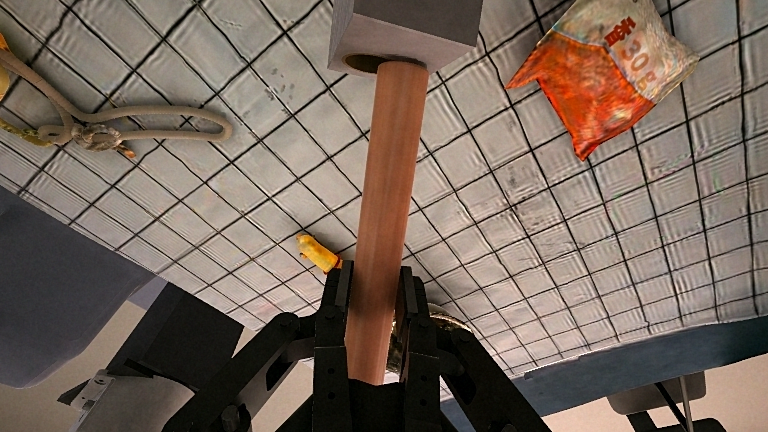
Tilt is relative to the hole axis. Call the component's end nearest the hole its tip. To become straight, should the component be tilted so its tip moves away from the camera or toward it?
It should be tilted so its tip moves away from the camera.

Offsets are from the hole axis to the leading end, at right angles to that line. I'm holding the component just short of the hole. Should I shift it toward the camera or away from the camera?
I should shift it away from the camera.

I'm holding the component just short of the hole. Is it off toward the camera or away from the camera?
It's off toward the camera.

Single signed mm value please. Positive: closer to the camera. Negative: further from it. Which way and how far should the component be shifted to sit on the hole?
-5.9

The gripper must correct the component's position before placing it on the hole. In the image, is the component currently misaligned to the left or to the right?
To the right
